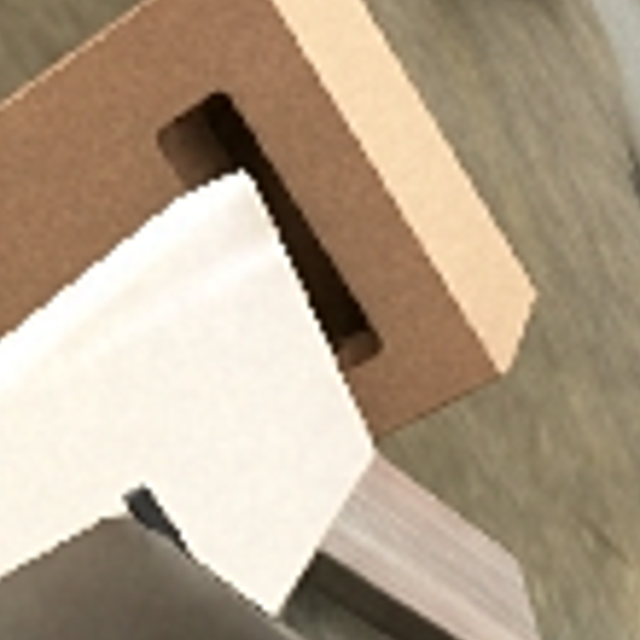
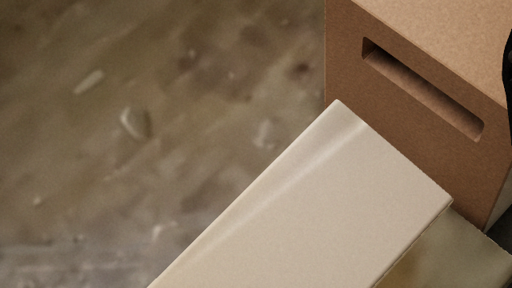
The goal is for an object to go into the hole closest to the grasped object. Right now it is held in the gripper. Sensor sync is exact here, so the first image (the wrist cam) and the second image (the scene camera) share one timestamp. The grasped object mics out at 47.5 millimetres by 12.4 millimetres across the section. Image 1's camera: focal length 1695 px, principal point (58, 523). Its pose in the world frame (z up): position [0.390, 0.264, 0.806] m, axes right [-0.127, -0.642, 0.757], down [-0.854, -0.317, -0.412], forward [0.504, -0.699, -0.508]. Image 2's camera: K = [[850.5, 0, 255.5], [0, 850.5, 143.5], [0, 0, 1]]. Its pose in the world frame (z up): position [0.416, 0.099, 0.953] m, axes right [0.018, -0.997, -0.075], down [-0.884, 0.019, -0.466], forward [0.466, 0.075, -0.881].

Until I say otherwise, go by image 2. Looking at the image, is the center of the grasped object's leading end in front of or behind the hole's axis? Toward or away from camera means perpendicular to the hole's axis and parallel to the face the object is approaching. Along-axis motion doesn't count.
In front
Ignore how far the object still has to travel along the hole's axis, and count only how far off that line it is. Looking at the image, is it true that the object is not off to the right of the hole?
No
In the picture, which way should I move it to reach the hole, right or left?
left
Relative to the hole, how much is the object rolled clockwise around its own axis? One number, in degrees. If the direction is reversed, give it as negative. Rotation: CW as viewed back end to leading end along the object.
7.9
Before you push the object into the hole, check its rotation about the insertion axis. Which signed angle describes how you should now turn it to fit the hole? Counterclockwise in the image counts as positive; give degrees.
+7.9°
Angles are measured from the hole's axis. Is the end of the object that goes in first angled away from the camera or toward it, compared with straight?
toward
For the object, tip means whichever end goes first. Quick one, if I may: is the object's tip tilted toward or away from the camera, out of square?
Toward
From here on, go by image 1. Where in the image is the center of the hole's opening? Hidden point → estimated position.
(269, 242)
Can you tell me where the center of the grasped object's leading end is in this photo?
(278, 330)
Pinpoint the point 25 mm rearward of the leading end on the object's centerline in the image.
(224, 391)
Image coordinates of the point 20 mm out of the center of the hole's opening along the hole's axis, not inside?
(237, 277)
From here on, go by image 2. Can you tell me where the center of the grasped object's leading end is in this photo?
(391, 153)
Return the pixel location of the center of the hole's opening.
(420, 88)
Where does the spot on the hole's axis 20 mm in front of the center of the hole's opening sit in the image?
(380, 128)
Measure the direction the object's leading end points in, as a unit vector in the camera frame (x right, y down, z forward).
[0.69, -0.68, 0.23]
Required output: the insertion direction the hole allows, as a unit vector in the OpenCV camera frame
[0.70, -0.66, 0.29]
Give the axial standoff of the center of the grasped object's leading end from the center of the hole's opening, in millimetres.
26
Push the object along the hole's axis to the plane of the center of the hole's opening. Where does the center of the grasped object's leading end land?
(443, 100)
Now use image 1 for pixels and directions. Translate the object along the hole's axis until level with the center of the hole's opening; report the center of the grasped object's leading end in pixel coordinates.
(315, 281)
